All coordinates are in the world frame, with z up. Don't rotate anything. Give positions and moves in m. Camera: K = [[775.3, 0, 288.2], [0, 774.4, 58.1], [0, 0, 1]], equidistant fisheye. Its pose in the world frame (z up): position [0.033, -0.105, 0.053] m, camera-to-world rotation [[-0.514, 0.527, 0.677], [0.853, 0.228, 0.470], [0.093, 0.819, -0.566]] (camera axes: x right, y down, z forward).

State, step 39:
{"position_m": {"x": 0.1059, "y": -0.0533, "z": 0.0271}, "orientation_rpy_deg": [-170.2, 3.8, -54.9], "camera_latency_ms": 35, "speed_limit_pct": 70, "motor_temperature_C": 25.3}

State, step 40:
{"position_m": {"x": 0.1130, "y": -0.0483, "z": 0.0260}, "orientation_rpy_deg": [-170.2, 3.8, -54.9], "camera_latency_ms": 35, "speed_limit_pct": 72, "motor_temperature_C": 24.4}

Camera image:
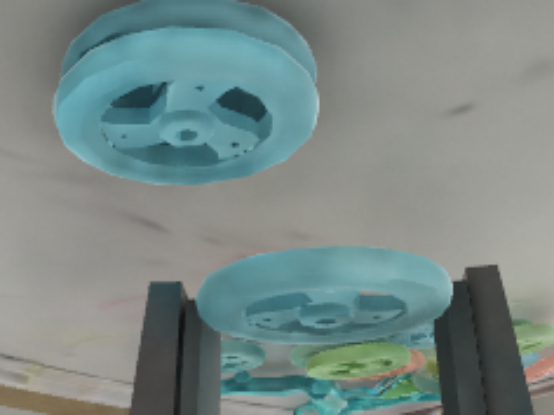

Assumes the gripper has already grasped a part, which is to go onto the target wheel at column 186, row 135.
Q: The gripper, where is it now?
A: {"x": 0.1130, "y": -0.0483, "z": 0.0260}
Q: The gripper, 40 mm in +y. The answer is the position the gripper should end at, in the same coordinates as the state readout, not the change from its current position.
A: {"x": 0.1130, "y": -0.0083, "z": 0.0260}
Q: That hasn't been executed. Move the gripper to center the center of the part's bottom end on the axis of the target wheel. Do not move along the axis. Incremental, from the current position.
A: {"x": -0.0041, "y": -0.0195, "z": 0.0000}
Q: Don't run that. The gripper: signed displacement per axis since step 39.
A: {"x": 0.0071, "y": 0.0050, "z": -0.0011}
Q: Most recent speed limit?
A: 72%
